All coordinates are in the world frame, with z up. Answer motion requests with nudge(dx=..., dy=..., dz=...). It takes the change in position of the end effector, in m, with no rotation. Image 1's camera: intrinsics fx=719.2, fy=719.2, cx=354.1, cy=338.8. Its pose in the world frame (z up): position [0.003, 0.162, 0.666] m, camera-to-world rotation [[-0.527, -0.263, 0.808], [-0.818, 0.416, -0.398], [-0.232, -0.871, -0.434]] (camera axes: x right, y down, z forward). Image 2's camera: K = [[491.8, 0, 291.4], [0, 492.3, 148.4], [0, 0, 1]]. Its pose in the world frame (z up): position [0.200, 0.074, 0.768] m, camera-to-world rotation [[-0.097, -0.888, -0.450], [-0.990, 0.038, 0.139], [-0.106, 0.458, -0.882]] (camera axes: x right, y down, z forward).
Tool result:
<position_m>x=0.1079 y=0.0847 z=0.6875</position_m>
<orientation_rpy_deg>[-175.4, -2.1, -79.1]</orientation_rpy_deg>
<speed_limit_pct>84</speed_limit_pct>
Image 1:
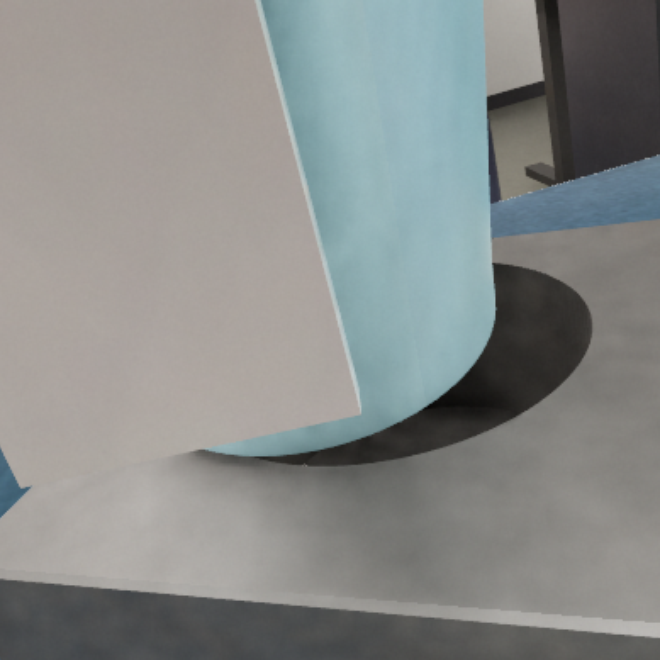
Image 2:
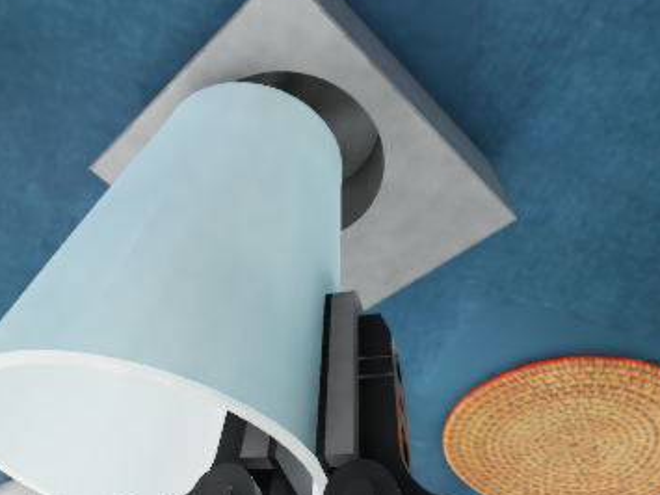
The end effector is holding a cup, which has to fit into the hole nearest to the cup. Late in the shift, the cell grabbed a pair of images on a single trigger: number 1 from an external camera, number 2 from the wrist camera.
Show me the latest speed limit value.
84%
